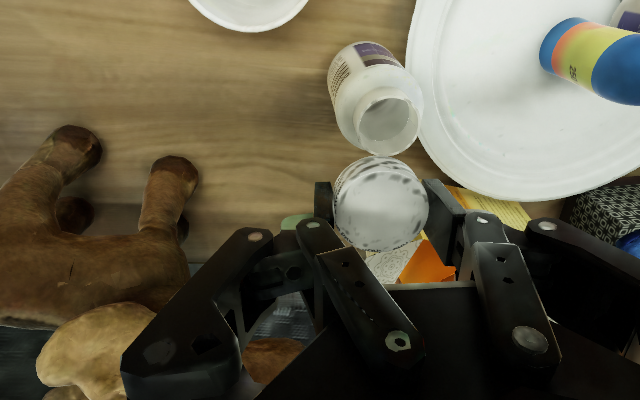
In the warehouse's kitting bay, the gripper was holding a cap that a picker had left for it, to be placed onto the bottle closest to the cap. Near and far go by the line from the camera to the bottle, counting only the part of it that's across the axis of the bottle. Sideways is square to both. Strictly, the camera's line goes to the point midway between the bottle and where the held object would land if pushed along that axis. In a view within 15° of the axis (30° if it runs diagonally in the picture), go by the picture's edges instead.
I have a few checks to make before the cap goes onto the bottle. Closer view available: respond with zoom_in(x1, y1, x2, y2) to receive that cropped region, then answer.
zoom_in(240, 70, 490, 320)
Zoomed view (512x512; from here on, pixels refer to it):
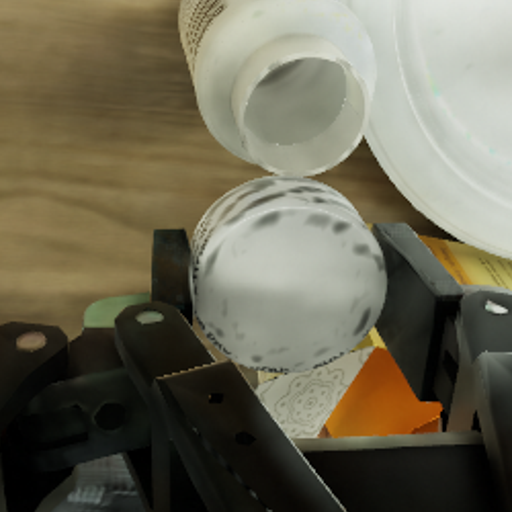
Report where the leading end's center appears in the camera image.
(277, 256)
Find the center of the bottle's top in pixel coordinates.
(304, 117)
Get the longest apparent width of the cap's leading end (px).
179 px
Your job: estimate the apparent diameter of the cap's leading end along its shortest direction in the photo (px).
158 px
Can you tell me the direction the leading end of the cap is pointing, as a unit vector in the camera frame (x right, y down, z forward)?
[-0.02, -0.43, 0.90]
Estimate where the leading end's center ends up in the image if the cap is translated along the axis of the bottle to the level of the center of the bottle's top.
(256, 196)
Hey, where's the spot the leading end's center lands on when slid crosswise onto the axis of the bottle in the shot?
(332, 170)
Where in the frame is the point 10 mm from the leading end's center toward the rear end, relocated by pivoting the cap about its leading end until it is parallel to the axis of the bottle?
(286, 283)
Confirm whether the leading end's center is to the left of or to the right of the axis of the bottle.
left
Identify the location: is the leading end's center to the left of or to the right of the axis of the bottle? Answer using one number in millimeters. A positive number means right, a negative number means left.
-18
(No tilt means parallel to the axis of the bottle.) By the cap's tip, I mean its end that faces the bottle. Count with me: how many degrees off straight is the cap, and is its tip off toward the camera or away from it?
9 degrees, away from the camera.
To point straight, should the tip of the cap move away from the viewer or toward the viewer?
toward
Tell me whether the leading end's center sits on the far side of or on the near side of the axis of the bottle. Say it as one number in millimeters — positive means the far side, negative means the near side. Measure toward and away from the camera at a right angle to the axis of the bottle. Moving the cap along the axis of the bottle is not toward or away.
14
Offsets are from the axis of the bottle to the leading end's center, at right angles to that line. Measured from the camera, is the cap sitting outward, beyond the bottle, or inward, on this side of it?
Outward
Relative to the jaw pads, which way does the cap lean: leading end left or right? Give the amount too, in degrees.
right, 1°
